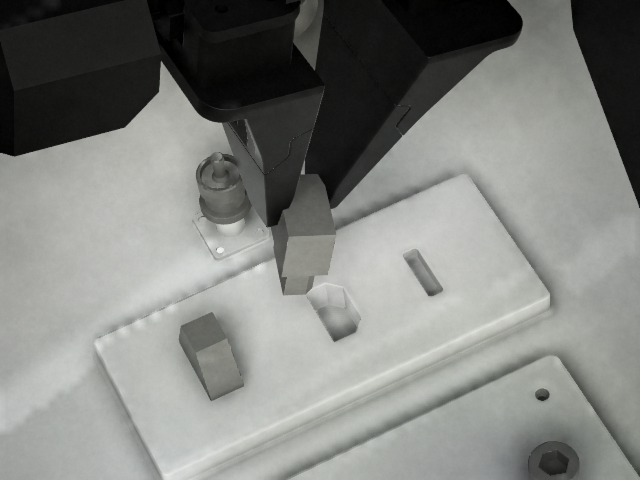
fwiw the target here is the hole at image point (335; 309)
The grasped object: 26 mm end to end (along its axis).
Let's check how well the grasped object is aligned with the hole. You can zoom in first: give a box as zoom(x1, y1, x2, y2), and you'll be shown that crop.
zoom(150, 200, 380, 430)
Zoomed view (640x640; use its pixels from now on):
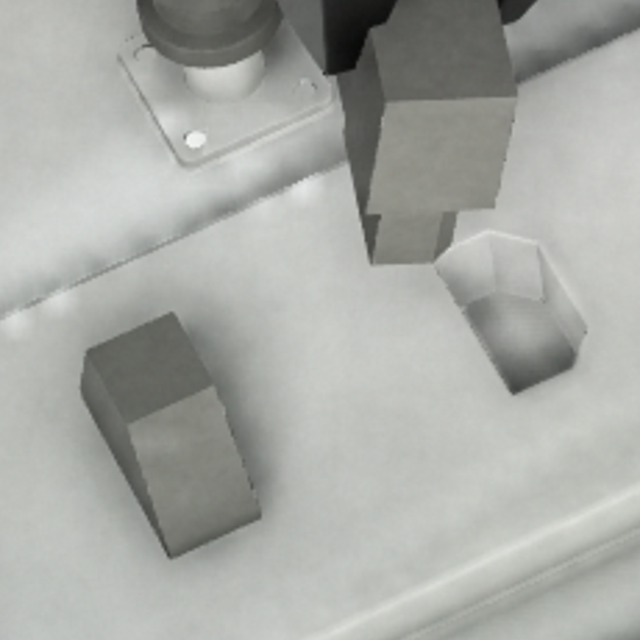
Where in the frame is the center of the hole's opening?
(516, 303)
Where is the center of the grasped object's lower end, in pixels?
(398, 196)
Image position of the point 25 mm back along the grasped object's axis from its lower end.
(432, 19)
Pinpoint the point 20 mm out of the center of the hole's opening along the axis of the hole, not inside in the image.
(499, 187)
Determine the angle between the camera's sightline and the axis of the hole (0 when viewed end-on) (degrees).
34.0°
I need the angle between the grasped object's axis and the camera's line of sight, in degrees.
41.2°
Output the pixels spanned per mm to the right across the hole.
10.1
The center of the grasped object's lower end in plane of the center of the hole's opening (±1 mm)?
no
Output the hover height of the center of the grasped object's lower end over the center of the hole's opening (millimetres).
27.8 mm
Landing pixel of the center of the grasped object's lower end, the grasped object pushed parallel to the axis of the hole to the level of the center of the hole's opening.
(425, 357)
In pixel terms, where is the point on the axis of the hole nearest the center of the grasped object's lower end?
(492, 141)
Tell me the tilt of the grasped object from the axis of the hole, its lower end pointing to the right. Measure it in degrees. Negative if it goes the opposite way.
-13.2
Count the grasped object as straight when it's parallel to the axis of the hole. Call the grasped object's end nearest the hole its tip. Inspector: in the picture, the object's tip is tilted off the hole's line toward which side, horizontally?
Left
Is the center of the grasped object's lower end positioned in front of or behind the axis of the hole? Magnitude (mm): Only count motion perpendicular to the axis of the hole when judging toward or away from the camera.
in front, 4.7 mm
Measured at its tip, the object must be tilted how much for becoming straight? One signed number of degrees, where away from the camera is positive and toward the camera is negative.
+4.4°
